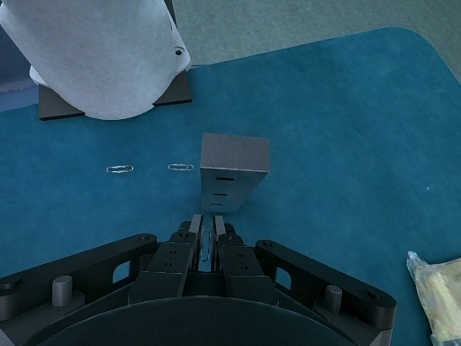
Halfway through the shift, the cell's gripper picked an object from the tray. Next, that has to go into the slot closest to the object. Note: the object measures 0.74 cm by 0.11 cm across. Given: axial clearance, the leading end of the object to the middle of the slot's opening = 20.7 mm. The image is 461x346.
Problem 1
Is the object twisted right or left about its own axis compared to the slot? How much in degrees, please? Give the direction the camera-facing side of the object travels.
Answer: Hard to tell from this view: somewhere between 28 degrees left and 18 degrees right. A closer look or another angle would help.
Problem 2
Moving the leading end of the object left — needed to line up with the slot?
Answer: No
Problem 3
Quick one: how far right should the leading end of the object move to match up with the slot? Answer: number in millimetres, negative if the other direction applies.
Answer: 8.0
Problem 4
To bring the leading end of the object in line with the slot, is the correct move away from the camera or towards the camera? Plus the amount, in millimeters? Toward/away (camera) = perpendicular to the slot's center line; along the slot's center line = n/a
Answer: Can't tell exactly from this view: probably between 12.0 mm towards and 3.0 mm away. I'd look again from closer, or from another side.
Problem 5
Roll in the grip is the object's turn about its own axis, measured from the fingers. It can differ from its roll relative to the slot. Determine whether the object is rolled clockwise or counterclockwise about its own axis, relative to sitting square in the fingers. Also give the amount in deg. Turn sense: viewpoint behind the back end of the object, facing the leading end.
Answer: Can't tell exactly from this view: somewhere between 7 degrees clockwise and 39 degrees counterclockwise. I'd look again from closer, or from another side.
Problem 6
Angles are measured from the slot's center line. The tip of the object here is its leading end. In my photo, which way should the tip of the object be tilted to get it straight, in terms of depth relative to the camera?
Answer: Toward the camera
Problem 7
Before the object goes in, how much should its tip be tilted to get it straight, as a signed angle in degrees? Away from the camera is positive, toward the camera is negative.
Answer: -15°
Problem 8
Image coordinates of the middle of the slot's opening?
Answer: [219, 194]
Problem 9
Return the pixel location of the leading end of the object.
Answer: [207, 221]
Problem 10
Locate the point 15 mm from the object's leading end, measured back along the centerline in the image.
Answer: [206, 242]
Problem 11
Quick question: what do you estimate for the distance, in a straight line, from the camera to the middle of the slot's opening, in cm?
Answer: 18.2 cm
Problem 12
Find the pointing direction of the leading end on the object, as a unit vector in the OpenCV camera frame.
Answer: [0.01, -0.84, 0.54]
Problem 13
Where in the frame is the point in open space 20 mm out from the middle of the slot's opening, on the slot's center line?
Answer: [218, 221]
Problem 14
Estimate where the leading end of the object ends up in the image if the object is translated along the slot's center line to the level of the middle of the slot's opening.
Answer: [209, 193]
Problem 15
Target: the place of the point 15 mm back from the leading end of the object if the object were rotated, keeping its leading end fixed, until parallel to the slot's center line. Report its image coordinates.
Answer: [206, 243]
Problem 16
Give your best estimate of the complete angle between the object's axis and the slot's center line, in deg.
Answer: 15
